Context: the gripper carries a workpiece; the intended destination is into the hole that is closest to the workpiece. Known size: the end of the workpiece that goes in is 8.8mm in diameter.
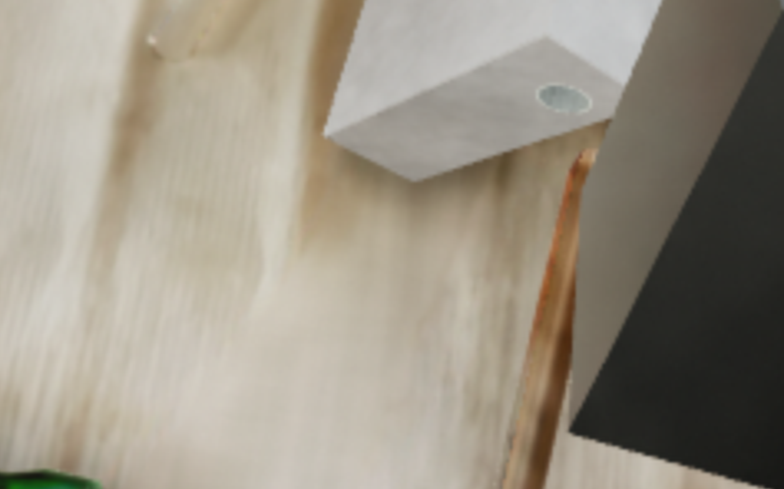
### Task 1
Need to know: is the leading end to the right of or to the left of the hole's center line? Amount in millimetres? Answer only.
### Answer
right, 8.5 mm
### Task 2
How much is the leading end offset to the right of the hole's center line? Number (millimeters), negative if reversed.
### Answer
8.5
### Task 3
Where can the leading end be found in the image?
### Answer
(594, 156)
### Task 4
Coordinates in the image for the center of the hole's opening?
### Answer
(563, 99)
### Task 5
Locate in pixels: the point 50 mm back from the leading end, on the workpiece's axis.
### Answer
(538, 401)
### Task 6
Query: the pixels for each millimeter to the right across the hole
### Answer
4.9
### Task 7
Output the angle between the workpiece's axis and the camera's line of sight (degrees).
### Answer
65°
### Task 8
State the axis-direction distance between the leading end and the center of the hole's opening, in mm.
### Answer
12.1 mm
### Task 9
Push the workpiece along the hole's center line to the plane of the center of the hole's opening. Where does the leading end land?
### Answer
(606, 102)
